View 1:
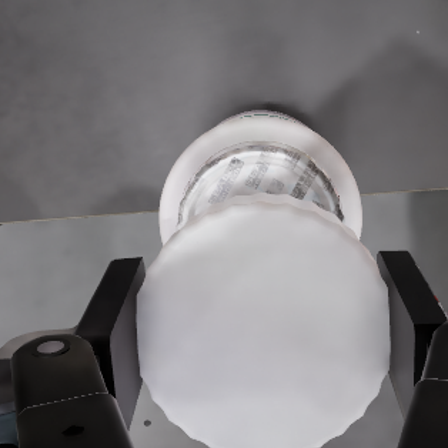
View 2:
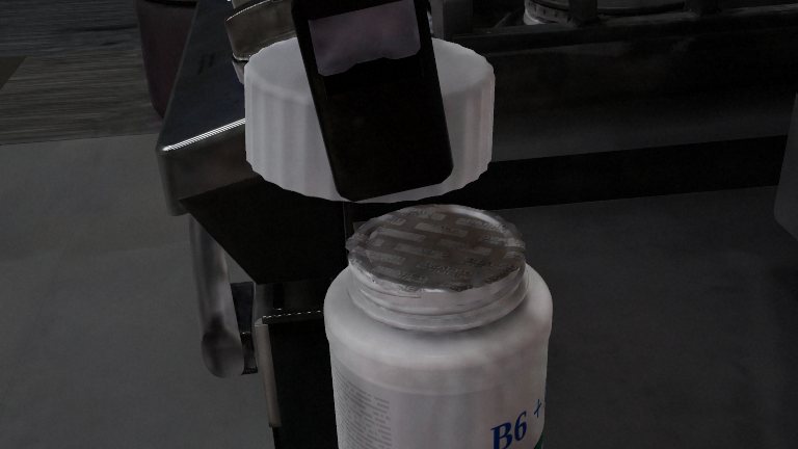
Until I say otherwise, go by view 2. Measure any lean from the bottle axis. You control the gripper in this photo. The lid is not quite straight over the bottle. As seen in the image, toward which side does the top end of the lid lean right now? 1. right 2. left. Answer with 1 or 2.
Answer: 1

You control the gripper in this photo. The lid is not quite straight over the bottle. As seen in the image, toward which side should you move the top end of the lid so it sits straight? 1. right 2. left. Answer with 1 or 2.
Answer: 2

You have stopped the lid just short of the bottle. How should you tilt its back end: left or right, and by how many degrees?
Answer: Left, 3°

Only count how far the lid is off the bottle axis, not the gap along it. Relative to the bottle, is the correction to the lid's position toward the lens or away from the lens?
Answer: Away from the lens

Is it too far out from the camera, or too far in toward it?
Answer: Too far in toward the camera, 1.4 mm.

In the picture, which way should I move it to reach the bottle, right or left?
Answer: right

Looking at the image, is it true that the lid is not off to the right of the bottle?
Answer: Yes

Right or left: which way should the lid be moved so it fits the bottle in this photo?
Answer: right
